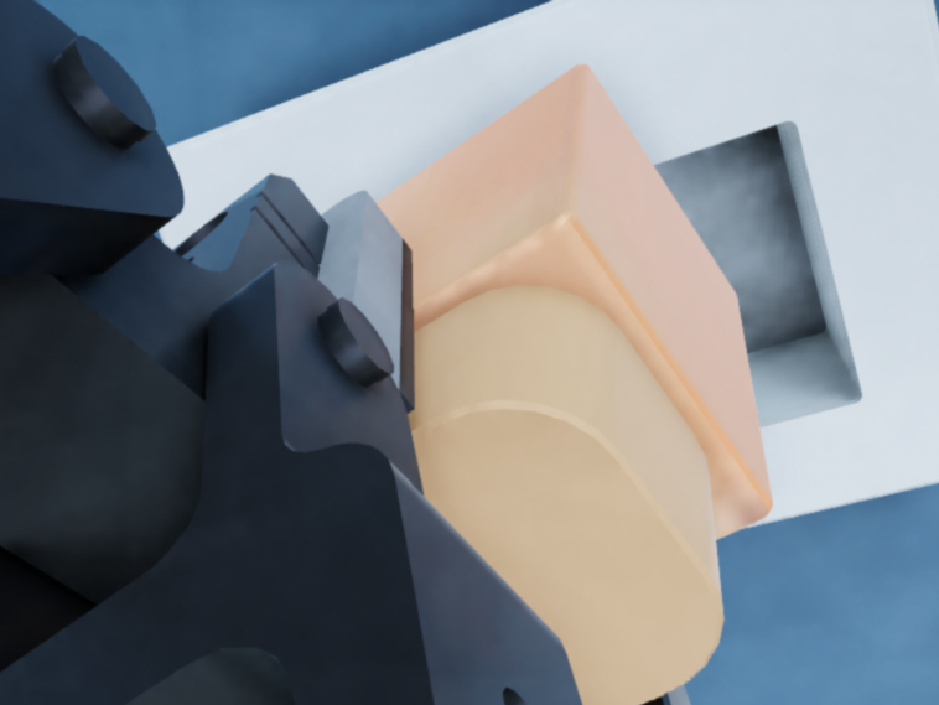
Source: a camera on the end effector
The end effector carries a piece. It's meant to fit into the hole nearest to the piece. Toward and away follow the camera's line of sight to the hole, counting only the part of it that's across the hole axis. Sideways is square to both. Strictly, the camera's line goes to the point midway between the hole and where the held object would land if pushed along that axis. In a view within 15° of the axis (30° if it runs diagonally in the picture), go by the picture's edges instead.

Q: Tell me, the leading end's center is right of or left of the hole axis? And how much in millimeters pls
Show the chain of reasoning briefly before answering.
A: Leading end at (424, 332), hole at (561, 343)
Gap along the axis ≈ 19.6 mm
Pushed straight in, it lands at (450, 293)
Its miss has a component of 121.7 px left
Scale that way ≈ 7.82 px/mm
Offset = 121.7 / 7.82 = 15.6 mm
Answer: 15.6 mm left
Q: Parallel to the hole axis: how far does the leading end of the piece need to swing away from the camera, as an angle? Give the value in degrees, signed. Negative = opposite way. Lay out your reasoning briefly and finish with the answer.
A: If it were straight, the piece would be seen about 18° from end-on
It's seen about 28° from end-on
Its back end leans 28 - 18 = 10° away from the camera, so its leading end points towards the camera
Answer: 10
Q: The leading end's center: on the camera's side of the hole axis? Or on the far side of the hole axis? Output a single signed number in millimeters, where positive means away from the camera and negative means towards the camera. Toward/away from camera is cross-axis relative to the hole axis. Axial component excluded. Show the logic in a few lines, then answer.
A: Leading end at (424, 332), hole at (561, 343)
Gap along the axis ≈ 19.6 mm
Pushed straight in, it lands at (450, 293)
Its miss has a component of 0.2 px towards the camera
Scale that way ≈ 7.63 px/mm
Offset = 0.2 / 7.63 = 0.0 mm
Answer: 0.0
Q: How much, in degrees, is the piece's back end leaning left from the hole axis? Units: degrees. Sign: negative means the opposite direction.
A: -7
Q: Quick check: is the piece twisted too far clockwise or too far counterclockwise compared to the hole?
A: counterclockwise
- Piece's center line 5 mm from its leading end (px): (418, 353)
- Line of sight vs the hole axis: 16°
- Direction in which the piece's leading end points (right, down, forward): [0.15, -0.56, 0.82]
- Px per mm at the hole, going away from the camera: 7.6
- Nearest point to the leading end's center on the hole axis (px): (549, 389)
